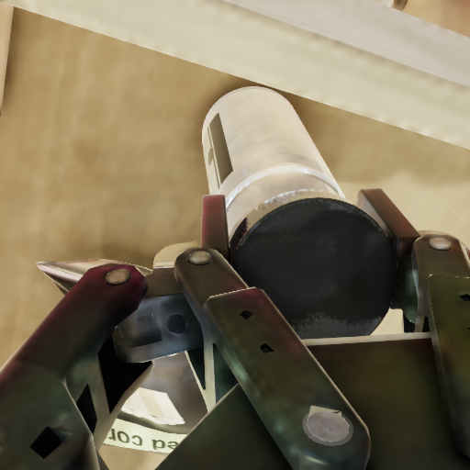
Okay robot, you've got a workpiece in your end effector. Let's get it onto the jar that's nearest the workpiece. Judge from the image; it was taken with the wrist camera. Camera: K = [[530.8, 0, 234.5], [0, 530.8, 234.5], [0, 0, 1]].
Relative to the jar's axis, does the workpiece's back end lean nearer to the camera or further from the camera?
nearer

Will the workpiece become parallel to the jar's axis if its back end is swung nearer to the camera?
no
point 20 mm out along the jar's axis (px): (306, 294)
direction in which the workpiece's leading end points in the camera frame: [-0.09, -0.26, 0.96]
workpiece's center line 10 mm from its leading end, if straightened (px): (311, 290)
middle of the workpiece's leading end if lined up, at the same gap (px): (298, 271)
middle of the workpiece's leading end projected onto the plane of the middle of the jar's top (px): (296, 247)
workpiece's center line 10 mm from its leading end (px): (312, 280)
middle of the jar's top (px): (291, 250)
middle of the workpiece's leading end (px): (303, 268)

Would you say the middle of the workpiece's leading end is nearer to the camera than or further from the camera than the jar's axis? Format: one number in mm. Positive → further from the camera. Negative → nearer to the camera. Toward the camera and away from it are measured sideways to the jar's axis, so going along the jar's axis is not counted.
-0.6

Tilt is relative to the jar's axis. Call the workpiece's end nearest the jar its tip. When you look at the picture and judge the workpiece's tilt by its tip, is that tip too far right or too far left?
The tip is too far left.

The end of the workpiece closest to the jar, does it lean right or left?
It leans left.
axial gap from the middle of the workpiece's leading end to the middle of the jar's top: 10.1 mm
